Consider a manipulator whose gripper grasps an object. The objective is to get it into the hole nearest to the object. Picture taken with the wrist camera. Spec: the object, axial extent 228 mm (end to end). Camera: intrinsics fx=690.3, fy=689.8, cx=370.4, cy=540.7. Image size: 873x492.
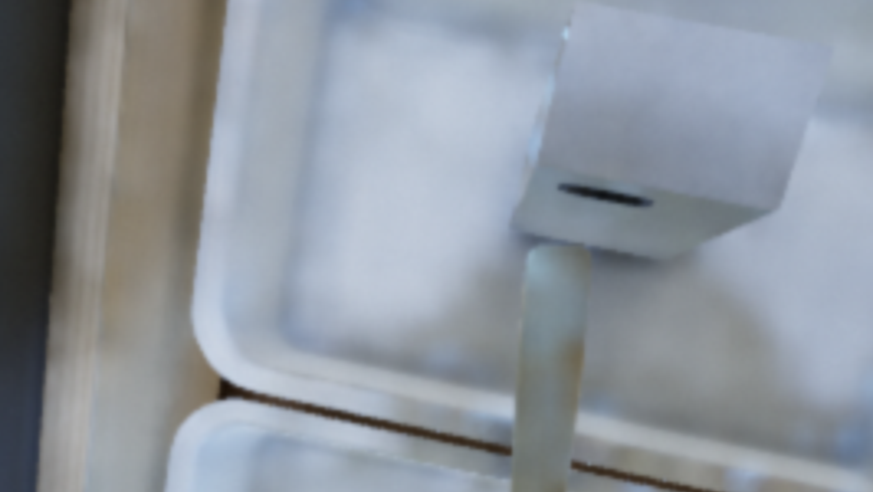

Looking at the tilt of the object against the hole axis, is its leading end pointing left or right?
Left
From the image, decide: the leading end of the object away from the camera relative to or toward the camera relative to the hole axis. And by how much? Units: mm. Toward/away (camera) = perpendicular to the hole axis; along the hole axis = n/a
Unclear from this view: somewhere between 11 mm toward and 1 mm away. A closer look or another angle would help.
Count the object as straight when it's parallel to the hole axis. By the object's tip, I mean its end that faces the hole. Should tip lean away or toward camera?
toward
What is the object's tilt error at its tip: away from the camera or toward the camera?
The tip is off by 7° away from the camera.
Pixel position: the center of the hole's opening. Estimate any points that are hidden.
[605, 195]
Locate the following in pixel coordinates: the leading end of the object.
[560, 246]
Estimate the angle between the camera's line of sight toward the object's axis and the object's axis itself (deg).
75°
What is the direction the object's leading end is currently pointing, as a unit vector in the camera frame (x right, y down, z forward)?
[0.06, -0.99, -0.14]
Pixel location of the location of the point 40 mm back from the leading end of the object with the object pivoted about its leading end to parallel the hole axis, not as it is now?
[514, 423]
